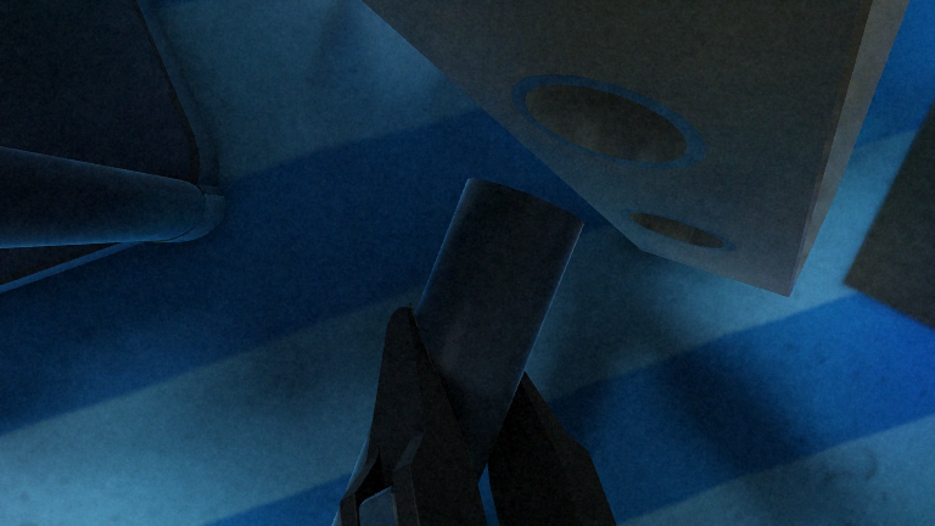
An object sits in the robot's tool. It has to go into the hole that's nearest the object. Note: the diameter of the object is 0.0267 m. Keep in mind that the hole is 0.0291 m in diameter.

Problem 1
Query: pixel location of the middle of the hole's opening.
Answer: (601, 128)
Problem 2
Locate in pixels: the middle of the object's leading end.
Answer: (524, 202)
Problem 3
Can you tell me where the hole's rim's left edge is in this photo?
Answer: (524, 100)
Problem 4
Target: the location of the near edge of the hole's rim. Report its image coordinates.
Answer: (620, 95)
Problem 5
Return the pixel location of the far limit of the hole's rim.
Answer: (588, 149)
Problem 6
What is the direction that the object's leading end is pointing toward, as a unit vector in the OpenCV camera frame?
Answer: [0.37, -0.93, -0.04]
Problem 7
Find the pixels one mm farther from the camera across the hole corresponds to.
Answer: 2.0
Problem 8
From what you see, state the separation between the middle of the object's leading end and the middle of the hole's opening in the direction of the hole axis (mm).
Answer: 15.4
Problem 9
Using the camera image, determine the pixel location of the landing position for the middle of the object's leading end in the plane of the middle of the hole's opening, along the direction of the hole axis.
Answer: (551, 136)
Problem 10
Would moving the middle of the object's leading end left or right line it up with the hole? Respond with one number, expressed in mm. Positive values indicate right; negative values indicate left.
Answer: 8.3
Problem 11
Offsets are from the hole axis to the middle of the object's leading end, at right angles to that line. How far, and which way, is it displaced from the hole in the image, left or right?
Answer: 8.3 mm left
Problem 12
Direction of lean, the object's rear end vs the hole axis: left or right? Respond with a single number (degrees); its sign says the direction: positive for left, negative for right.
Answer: -1
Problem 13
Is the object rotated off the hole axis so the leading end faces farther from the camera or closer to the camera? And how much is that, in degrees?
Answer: 0°
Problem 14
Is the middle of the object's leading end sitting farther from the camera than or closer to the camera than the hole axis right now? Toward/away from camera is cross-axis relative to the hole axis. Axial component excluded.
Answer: Farther
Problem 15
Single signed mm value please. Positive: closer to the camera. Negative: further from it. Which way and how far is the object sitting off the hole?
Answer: -15.1
